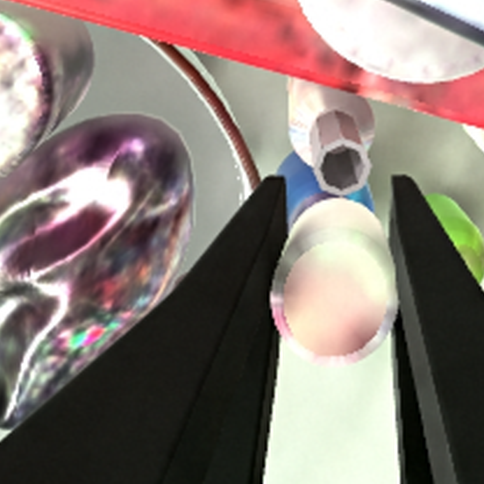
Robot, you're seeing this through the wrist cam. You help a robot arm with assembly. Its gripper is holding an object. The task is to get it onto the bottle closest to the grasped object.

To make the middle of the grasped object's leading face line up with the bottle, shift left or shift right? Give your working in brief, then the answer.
Leading end at (337, 251), bottle at (342, 167)
Gap along the axis ≈ 35.3 mm
Pushed straight on, it lands at (324, 173)
Its miss has a component of 18.8 px left
Scale that way ≈ 4.65 px/mm
Offset = 18.8 / 4.65 = 4.0 mm
=> Right
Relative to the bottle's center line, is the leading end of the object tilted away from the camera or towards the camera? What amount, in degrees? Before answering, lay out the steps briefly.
Leading end at (337, 251)
20 mm back along its center line: (335, 284)
If it were straight, that would be at (348, 321)
The difference has a component of 36.3 px towards the camera
At about 7.25 px/mm, that's 36.3 / 7.25 = 5.0 mm
Its rear end leans asin(5.0 / 20) = 14° that way, so its leading end points away from the camera
=> Away, 14°
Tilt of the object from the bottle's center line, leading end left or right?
Right
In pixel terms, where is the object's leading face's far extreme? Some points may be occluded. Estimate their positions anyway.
(347, 306)
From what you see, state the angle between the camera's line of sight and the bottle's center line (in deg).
20°
